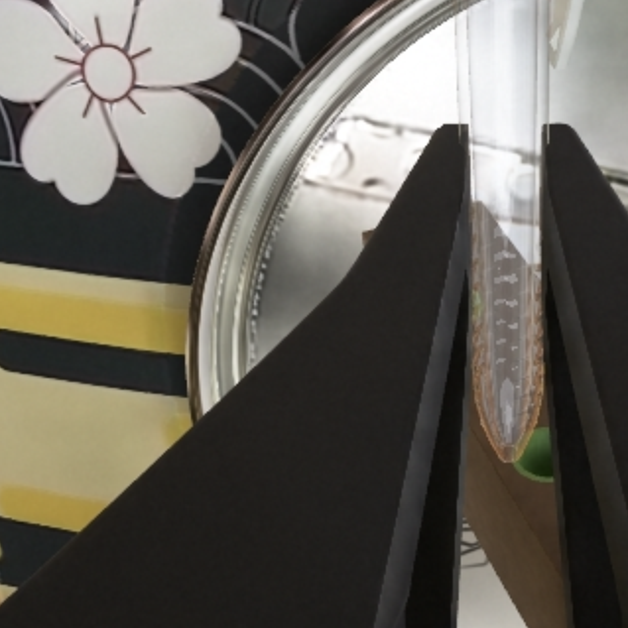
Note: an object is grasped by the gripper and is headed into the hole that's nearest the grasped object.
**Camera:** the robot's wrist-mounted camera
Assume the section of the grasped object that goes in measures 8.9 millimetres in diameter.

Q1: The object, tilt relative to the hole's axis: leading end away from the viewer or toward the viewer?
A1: away
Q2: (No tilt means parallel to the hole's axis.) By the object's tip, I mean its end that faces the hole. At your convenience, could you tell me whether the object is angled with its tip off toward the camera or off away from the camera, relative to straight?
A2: Away
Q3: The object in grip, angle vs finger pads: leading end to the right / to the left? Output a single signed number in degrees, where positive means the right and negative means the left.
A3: 0
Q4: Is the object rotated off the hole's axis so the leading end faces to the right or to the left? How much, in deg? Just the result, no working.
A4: left, 1°
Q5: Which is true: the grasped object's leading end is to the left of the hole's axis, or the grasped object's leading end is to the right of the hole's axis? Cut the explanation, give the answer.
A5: left
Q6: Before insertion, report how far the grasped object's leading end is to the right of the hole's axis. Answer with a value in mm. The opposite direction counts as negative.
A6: -6.0
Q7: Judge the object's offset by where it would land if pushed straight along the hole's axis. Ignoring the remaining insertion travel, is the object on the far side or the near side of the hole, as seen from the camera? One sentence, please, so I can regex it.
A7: It is on the near side.
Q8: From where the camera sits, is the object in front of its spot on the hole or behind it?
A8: in front
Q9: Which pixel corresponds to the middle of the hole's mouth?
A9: [548, 454]
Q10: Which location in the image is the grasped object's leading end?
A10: [509, 452]
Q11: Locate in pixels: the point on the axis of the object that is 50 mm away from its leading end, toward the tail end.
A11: [506, 259]
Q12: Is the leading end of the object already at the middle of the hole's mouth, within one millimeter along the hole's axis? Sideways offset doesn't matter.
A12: no
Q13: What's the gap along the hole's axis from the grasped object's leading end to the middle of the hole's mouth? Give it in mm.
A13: 12.5 mm
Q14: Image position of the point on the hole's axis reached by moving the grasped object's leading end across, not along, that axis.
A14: [548, 405]
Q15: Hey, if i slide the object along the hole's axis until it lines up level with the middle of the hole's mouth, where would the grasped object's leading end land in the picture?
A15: [511, 501]
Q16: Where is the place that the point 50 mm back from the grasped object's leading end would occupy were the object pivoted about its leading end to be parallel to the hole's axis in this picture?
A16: [501, 190]
